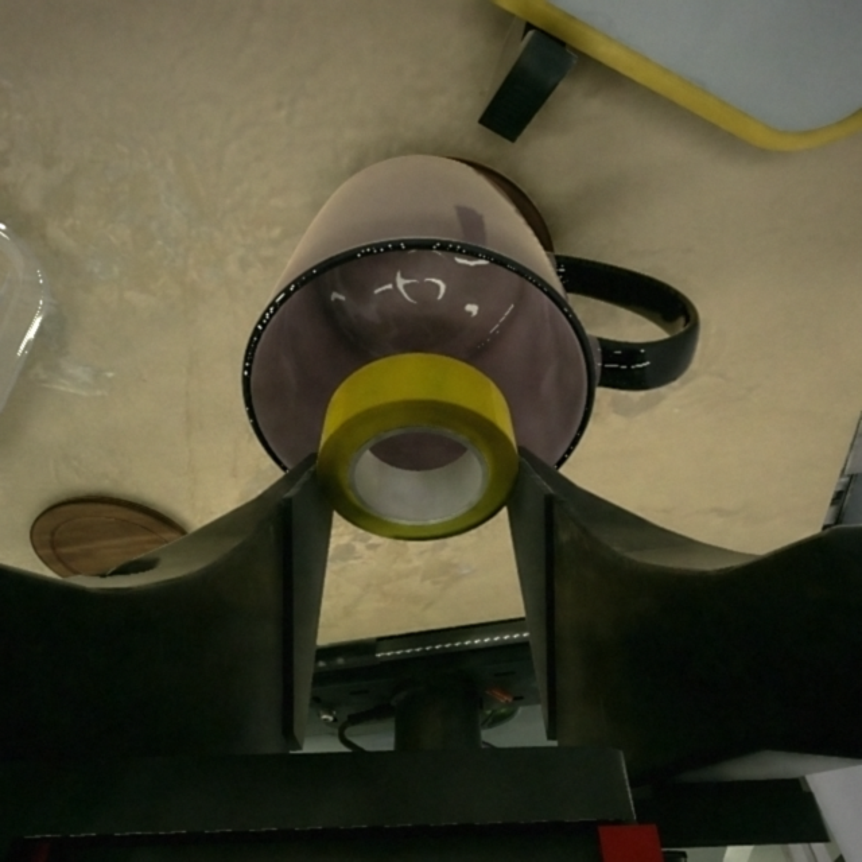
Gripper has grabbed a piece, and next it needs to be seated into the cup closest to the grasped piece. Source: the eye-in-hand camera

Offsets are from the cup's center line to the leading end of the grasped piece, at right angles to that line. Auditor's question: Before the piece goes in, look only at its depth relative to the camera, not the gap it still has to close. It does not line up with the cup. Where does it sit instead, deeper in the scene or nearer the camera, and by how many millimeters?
Deeper in the scene, 3 mm
